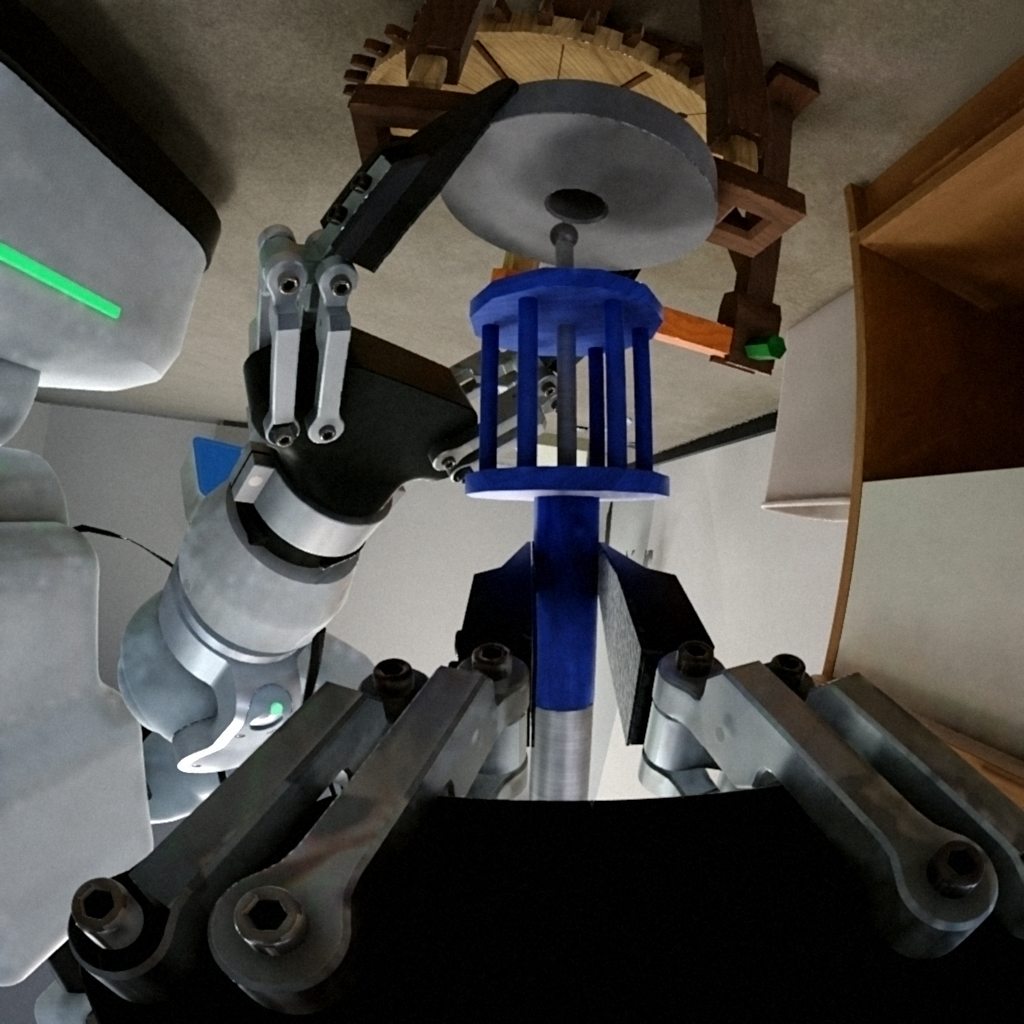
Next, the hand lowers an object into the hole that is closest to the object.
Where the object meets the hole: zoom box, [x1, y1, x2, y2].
[470, 160, 650, 340]
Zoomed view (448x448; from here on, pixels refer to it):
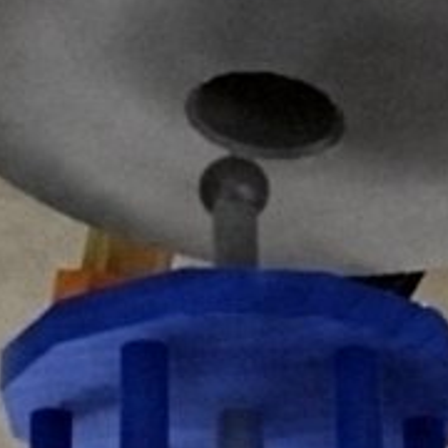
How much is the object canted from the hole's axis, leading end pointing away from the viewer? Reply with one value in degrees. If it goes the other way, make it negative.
0
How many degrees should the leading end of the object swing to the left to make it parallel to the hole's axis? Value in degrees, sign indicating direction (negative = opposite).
-8
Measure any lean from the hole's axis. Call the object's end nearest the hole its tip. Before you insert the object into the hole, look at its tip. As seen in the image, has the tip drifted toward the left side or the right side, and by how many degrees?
The left side, 8 degrees
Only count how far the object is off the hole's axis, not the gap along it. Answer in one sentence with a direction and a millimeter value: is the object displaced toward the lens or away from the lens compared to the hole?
It is displaced 1.9 mm toward the lens.
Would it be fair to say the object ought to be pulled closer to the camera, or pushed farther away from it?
pushed
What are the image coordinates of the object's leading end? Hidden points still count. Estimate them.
[233, 160]
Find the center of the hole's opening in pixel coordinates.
[264, 117]
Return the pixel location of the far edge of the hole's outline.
[258, 155]
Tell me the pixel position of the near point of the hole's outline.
[271, 75]
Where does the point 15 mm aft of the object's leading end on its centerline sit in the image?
[236, 274]
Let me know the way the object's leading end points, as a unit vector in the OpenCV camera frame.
[0.01, -1.00, 0.02]
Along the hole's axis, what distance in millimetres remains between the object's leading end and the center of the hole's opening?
8.1 mm
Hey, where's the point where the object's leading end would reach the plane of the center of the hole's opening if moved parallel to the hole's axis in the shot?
[241, 104]
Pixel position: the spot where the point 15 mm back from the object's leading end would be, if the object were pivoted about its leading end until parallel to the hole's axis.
[215, 272]
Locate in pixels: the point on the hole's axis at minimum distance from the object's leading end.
[256, 172]
